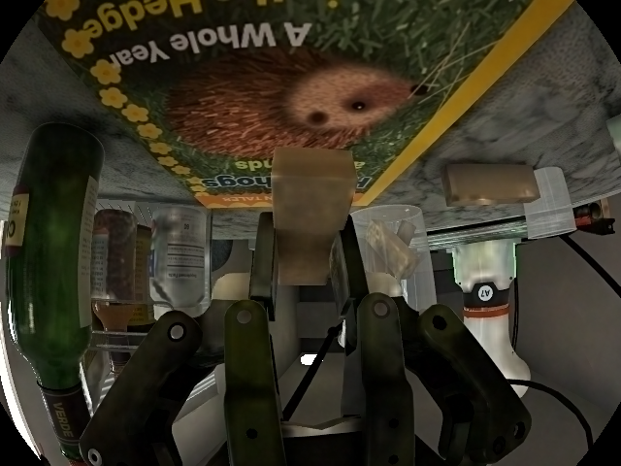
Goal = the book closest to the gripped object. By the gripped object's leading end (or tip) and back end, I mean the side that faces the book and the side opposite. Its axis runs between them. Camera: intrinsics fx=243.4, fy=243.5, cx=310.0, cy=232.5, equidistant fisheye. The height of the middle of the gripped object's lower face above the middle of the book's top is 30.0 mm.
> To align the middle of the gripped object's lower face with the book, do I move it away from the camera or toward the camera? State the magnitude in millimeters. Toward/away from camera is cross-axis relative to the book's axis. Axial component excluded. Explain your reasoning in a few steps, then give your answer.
Leading end at (306, 218), book at (289, 141)
Gap along the axis ≈ 30.0 mm
Pushed straight on, it lands at (304, 156)
Its miss has a component of 15.4 px away from the camera
Scale that way ≈ 1.1 px/mm
Offset = 15.4 / 1.1 = 14.0 mm
Final answer: Toward, 14.0 mm

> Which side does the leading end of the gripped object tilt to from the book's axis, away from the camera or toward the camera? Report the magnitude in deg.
Away, 26°

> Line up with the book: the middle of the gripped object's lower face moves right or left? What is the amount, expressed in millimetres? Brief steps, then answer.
Leading end at (306, 218), book at (289, 141)
Gap along the axis ≈ 30.0 mm
Pushed straight on, it lands at (304, 156)
Its miss has a component of 14.6 px right
Scale that way ≈ 2.25 px/mm
Offset = 14.6 / 2.25 = 6.5 mm
Final answer: Left, 6.5 mm

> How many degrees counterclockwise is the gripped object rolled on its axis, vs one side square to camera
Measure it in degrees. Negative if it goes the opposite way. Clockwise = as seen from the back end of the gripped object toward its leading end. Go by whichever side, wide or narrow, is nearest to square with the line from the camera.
-5

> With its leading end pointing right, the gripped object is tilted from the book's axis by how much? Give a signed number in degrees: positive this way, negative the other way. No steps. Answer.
0
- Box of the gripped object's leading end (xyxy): [274, 145, 351, 260]
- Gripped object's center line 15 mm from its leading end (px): (307, 247)
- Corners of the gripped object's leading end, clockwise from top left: (274, 145), (351, 148), (324, 260), (279, 260)
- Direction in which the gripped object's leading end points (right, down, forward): [-0.04, -0.81, 0.58]
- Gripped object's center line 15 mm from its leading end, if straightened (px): (307, 252)
